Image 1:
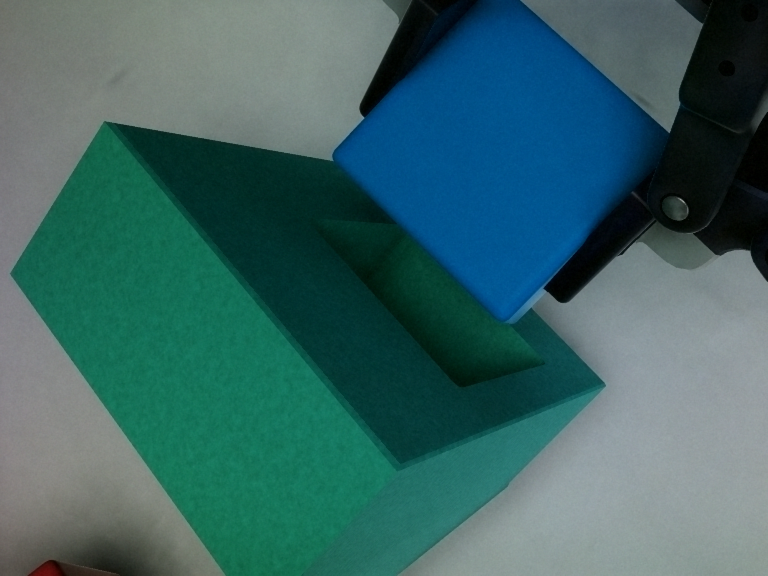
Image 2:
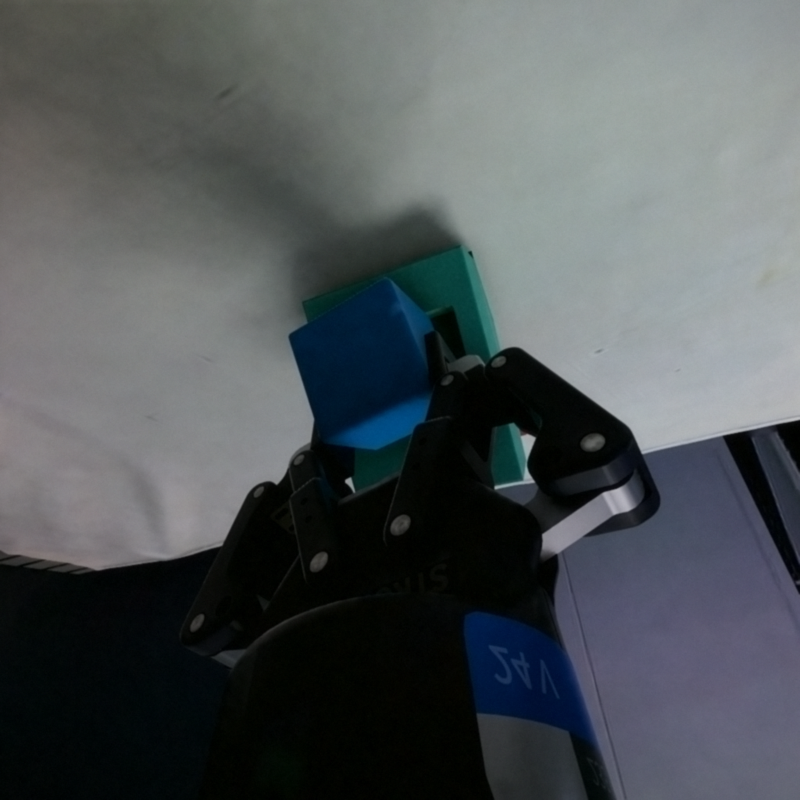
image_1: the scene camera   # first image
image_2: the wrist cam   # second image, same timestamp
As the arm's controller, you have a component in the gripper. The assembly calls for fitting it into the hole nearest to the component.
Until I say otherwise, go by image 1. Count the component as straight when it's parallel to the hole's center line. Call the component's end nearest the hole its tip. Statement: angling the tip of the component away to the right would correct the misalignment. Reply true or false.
true
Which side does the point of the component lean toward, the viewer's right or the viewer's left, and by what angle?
The viewer's left, 4°
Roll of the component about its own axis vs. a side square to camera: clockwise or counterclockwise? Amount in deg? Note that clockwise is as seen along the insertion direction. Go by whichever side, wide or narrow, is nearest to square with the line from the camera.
9 deg clockwise
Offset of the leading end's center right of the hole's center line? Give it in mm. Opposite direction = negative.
-7.7
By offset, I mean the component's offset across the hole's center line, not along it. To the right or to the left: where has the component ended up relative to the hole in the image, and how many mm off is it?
To the left, 7.7 mm
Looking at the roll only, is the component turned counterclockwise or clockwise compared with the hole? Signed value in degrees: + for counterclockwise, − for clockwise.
11
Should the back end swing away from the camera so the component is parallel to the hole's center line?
No
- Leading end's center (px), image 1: [428, 249]
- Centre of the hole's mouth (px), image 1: [433, 295]
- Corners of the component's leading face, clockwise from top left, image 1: [326, 155], [372, 192], [511, 326], [501, 325]
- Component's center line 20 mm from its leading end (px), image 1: [489, 185]
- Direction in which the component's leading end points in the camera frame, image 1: [-0.69, 0.72, 0.09]
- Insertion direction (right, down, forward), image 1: [-0.59, 0.72, 0.36]
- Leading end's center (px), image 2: [402, 383]
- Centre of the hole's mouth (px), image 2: [416, 369]
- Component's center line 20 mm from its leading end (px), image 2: [385, 374]
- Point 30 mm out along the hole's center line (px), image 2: [398, 373]
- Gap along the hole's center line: 8.3 mm
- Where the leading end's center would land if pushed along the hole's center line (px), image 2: [407, 381]
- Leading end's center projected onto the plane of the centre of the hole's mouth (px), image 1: [406, 276]
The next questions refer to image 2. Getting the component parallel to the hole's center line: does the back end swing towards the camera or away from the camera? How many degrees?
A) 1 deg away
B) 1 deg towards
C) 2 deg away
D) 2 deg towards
D
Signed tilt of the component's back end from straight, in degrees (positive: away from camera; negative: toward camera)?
+2°
